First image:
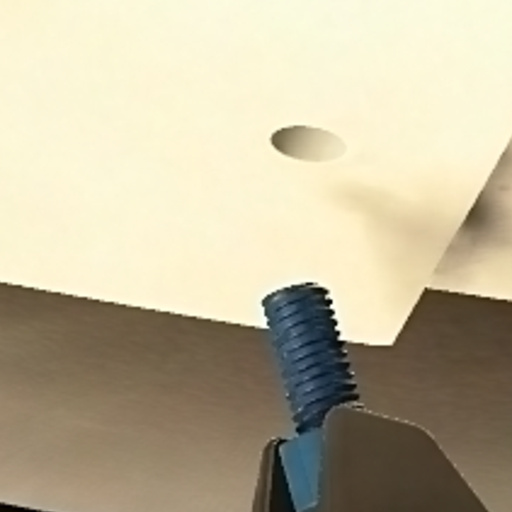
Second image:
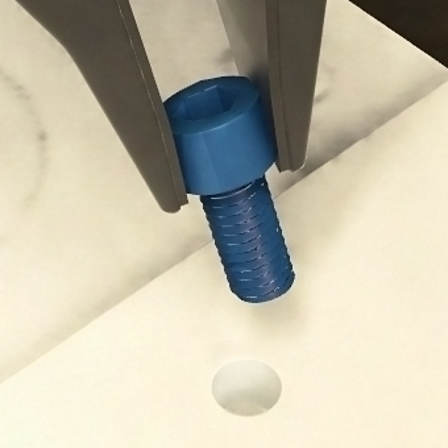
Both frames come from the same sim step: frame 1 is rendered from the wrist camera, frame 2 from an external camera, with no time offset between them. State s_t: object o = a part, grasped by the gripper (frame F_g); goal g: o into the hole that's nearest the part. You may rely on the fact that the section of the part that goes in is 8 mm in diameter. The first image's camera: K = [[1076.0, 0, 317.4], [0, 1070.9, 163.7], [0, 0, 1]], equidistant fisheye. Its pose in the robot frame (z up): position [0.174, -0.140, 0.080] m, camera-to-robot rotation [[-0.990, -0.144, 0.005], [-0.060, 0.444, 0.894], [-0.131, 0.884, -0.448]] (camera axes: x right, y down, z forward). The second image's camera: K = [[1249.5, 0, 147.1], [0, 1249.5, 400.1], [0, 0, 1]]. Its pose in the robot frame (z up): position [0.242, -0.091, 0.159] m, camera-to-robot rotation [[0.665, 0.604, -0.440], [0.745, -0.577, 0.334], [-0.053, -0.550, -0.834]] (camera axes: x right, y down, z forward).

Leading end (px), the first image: (294, 295)
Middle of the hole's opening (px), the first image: (308, 145)
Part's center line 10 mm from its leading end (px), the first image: (316, 374)
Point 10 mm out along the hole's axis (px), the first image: (296, 220)
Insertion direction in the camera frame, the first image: [0.13, -0.88, 0.45]
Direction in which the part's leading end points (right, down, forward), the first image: [-0.26, -0.87, 0.42]
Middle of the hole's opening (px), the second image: (246, 386)
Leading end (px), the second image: (263, 283)
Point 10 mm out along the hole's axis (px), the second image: (247, 342)
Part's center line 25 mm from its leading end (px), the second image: (206, 105)
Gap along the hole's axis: 18 mm
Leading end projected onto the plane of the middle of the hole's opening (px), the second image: (259, 367)
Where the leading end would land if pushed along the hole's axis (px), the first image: (314, 159)
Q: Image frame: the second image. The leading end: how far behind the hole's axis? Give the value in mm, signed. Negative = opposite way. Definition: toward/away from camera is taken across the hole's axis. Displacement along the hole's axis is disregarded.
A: 3
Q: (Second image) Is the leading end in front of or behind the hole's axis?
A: Behind
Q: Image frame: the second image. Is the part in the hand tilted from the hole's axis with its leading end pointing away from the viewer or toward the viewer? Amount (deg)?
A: Toward, 16°
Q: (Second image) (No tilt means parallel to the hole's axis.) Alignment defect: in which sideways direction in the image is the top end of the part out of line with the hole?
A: Left
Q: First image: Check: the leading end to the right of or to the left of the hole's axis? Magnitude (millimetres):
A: Right, 1 mm
